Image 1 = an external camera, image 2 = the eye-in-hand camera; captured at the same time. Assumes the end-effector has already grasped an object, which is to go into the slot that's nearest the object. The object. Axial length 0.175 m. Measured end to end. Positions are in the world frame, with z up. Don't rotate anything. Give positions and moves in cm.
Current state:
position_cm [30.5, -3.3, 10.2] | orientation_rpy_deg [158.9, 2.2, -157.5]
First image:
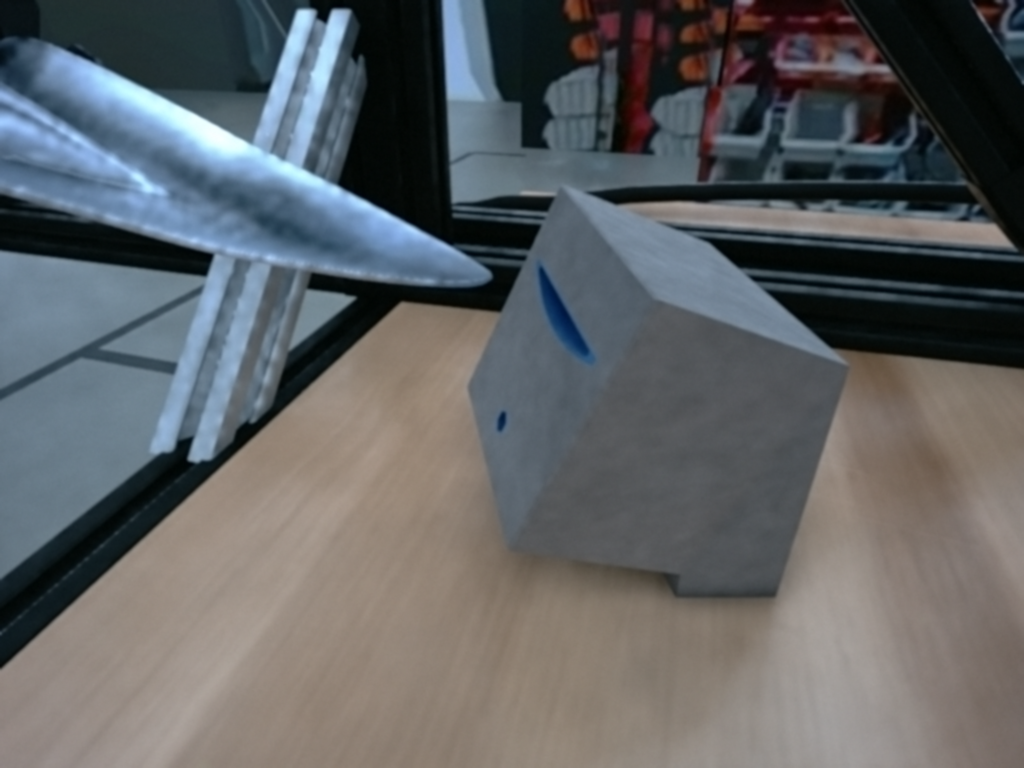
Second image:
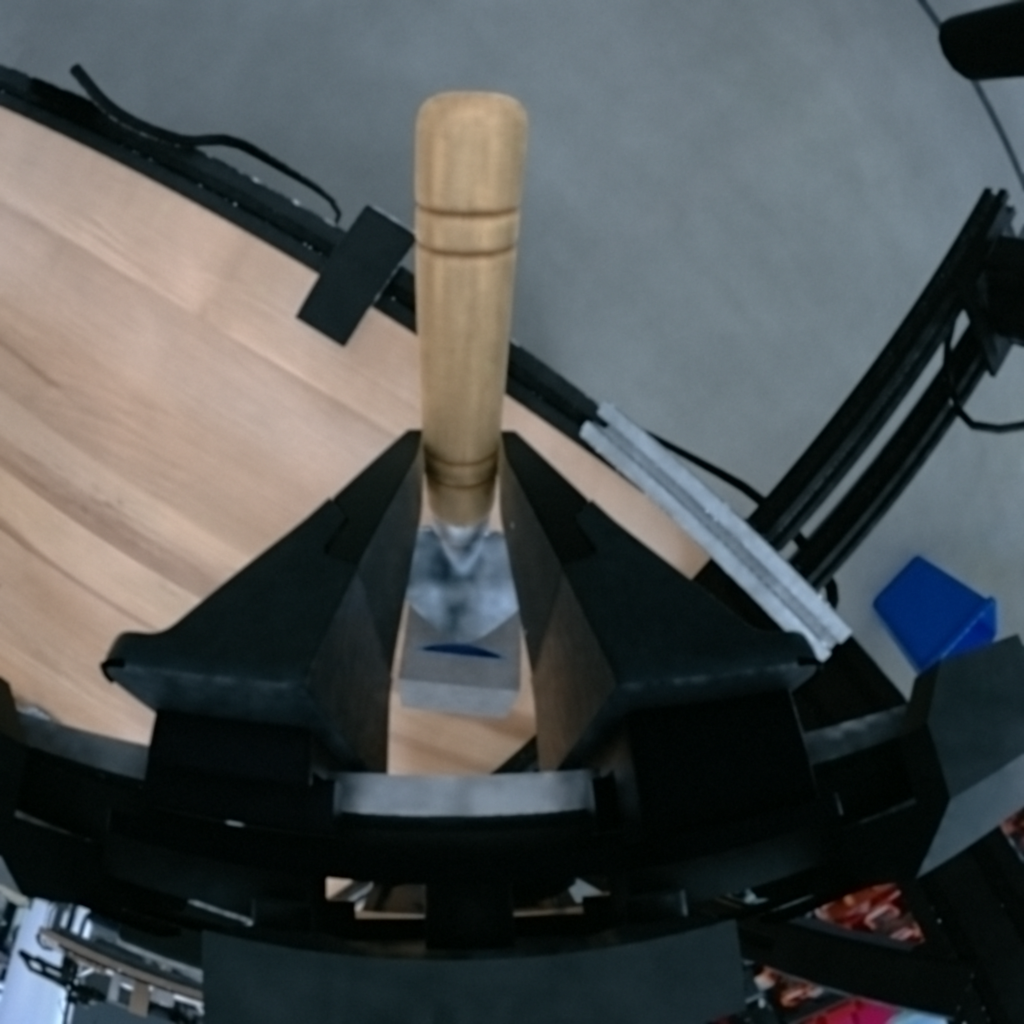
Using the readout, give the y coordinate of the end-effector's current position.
-3.3 cm
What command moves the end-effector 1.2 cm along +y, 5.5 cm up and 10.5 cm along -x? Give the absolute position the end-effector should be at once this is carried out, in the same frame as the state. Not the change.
[20.0, -2.1, 15.7]
